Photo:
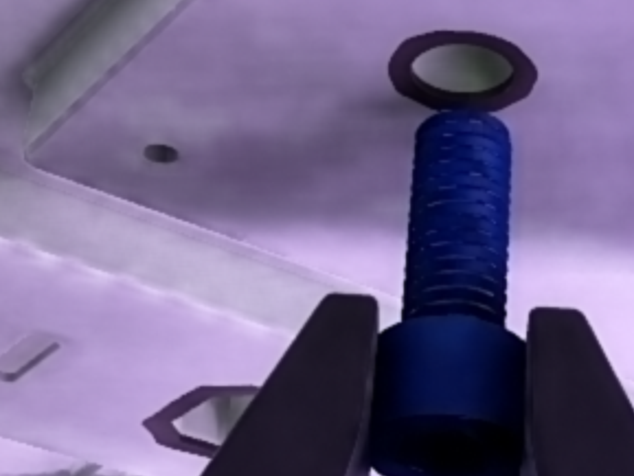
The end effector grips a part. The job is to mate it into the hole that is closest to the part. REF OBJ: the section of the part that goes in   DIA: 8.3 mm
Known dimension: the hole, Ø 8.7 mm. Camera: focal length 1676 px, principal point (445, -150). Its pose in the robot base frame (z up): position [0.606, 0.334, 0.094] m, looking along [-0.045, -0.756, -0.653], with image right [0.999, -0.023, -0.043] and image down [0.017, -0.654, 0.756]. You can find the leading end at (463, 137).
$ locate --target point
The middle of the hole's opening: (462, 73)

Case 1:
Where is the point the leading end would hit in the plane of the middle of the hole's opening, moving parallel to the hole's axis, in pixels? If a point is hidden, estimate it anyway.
(465, 94)
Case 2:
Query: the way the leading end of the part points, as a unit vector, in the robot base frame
[0.01, -0.07, -1.00]
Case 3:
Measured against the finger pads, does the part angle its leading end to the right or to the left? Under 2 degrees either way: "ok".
ok
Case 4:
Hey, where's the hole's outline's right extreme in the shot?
(514, 75)
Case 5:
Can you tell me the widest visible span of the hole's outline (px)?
103
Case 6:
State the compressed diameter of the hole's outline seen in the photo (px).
57
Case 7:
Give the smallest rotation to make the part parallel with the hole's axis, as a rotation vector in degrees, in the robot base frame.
[4, 1, 0]
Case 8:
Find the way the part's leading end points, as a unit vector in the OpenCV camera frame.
[0.06, -0.71, 0.70]
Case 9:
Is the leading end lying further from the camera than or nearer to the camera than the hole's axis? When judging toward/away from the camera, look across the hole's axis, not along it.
further
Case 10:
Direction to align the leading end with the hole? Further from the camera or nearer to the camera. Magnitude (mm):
3.2 mm nearer
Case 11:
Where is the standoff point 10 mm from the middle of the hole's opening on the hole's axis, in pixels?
(457, 176)
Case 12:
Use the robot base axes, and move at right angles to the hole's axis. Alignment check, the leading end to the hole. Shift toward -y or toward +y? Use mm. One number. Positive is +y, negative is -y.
3.2
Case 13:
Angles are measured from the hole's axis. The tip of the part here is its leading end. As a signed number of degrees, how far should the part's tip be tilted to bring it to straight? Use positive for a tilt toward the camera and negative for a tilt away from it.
+4°
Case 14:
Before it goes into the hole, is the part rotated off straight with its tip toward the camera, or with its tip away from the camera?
It's rotated with its tip away from the camera.
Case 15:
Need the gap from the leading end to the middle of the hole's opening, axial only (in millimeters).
4.3
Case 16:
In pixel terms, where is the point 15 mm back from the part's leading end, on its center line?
(454, 295)
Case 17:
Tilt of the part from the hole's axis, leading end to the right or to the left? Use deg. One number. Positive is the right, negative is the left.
1
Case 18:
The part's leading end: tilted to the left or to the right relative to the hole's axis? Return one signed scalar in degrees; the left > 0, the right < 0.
-1
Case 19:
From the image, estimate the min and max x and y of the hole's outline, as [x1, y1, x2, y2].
[410, 44, 513, 101]
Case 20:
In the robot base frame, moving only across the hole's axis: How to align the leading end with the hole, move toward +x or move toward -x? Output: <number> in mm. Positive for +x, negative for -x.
-0.3
